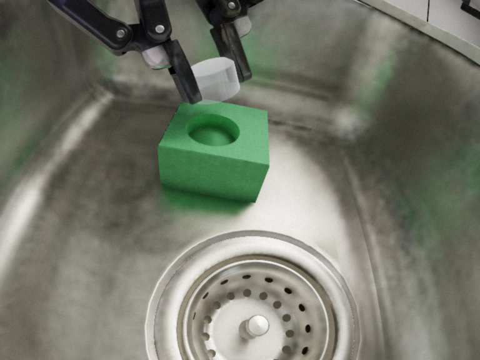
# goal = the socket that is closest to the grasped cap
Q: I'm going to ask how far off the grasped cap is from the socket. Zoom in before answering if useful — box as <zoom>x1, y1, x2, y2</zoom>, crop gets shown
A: <zoom>160, 30, 290, 160</zoom>
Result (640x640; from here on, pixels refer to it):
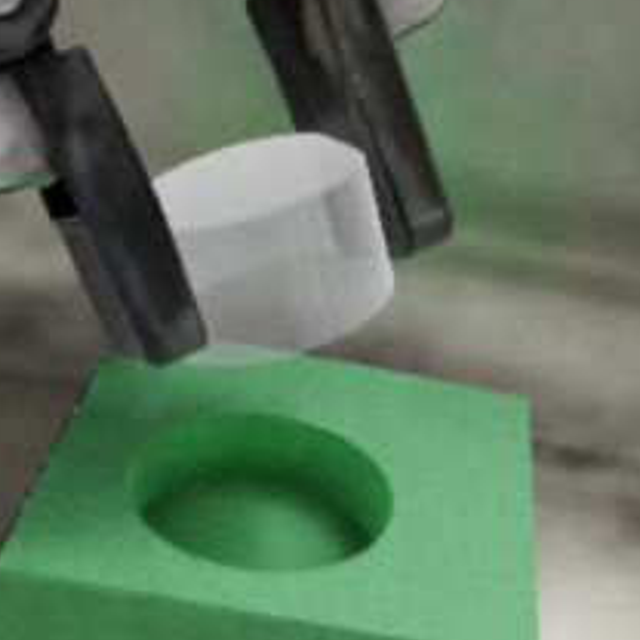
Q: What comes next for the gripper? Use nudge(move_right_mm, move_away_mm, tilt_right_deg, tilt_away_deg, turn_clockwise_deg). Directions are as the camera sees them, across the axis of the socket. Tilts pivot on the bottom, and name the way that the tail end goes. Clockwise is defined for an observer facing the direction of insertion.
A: nudge(1.1, -13.4, 22, 0, 0)
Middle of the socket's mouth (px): x=260, y=485
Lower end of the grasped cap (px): x=277, y=305
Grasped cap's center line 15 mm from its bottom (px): x=245, y=198
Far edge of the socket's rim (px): x=270, y=414
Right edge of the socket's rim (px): x=393, y=502
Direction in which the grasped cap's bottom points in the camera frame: [0.20, 0.65, 0.73]
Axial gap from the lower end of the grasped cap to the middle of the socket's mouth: 18.6 mm
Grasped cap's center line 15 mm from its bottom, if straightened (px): x=294, y=196
